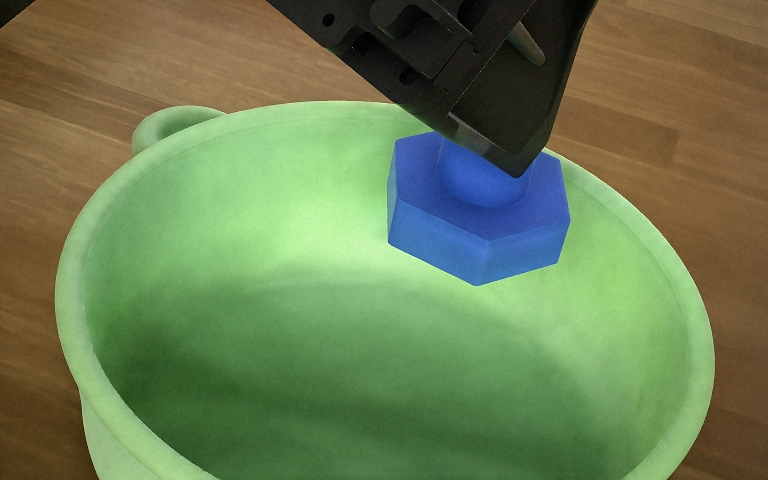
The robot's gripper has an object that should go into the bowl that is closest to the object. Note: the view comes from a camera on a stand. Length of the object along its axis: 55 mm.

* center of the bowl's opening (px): [390, 283]
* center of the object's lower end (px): [470, 223]
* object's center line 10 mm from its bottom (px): [478, 192]
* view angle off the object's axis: 53 deg
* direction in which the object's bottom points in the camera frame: [-0.15, 0.76, 0.63]
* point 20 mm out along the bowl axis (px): [402, 218]
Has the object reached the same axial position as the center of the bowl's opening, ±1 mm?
yes
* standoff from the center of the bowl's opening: 1 mm
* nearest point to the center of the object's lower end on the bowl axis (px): [390, 281]
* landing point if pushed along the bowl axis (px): [469, 225]
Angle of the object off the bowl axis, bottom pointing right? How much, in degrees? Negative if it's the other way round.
-1
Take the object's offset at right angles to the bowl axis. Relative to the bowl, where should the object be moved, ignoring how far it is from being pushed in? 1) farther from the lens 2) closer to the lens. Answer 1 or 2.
2
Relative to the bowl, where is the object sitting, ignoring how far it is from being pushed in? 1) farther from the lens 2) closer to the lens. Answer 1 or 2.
1
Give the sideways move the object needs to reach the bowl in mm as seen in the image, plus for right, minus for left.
-16 mm
